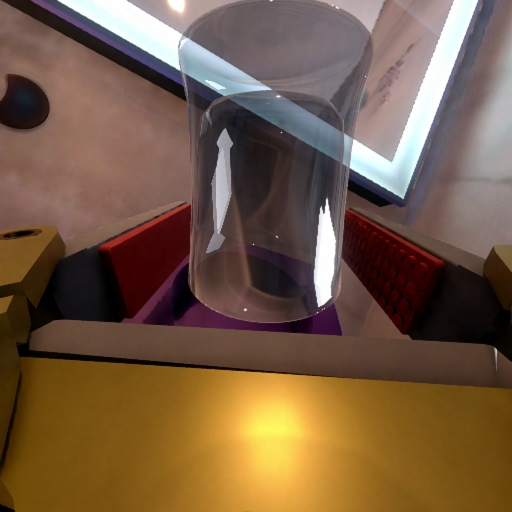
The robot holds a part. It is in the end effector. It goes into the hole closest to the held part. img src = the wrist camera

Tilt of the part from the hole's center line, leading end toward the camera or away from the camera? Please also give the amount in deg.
6° toward
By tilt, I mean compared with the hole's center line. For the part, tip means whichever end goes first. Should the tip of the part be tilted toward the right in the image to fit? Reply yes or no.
no
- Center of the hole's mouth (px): (246, 294)
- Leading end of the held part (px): (263, 271)
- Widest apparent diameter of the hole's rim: 147 px
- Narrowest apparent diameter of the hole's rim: 109 px
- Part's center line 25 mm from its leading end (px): (266, 225)
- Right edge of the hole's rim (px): (312, 322)
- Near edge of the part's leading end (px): (241, 321)
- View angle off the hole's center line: 46°
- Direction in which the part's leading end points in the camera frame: [-0.03, 0.90, 0.43]
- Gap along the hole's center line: 19.2 mm
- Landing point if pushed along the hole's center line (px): (253, 295)
